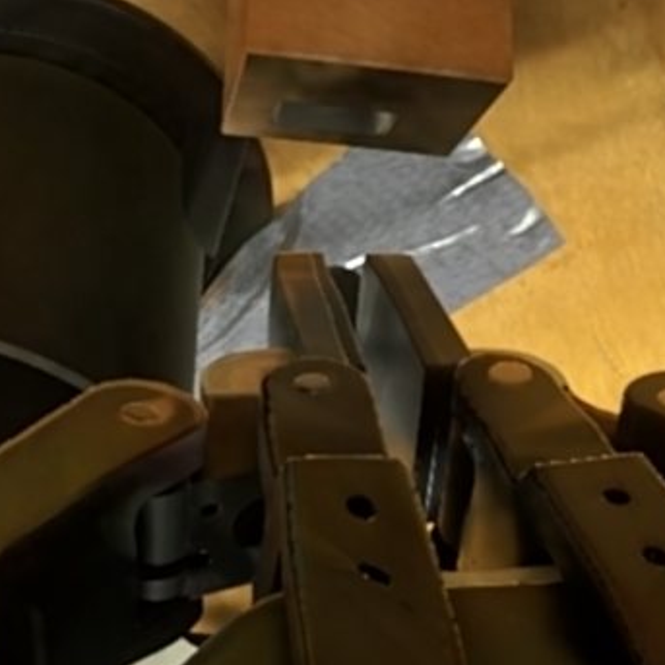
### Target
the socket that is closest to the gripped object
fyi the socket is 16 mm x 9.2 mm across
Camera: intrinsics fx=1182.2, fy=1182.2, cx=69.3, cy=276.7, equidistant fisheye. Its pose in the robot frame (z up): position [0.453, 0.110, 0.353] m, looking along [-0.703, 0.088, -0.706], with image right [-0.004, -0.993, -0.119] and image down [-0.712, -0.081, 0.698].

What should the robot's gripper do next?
Tilt the gripped object's rear end 5 degrees left, pivoting on its leading end. Twist it 12 degrees clockwise, as seen from its rear end. Shift the gripped object 11.6 mm toward the camera. Then push it straight in.
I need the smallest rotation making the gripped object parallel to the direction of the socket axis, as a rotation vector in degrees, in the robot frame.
[-4, -2, -3]
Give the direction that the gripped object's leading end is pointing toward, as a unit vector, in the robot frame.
[0.50, 0.09, -0.86]
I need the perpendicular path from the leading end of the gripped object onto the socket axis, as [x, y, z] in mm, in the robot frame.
[9.7, 2.5, 6.0]
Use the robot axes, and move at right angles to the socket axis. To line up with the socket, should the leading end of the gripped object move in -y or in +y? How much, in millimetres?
+y, 2.5 mm
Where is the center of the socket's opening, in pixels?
[332, 119]
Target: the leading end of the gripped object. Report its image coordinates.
[332, 267]
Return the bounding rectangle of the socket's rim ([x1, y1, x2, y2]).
[273, 101, 392, 135]
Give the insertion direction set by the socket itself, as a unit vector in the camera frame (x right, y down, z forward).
[0.10, -0.97, 0.23]
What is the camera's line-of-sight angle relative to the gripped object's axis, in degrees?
74 degrees
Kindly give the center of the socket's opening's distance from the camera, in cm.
17.3 cm
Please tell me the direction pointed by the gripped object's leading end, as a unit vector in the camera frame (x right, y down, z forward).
[0.01, -0.96, 0.27]
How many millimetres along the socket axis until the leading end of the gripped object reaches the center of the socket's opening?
19.2 mm
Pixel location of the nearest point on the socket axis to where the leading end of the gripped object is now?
[327, 246]
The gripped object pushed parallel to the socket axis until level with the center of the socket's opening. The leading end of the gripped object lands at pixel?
[337, 147]
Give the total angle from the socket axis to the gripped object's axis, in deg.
5 degrees
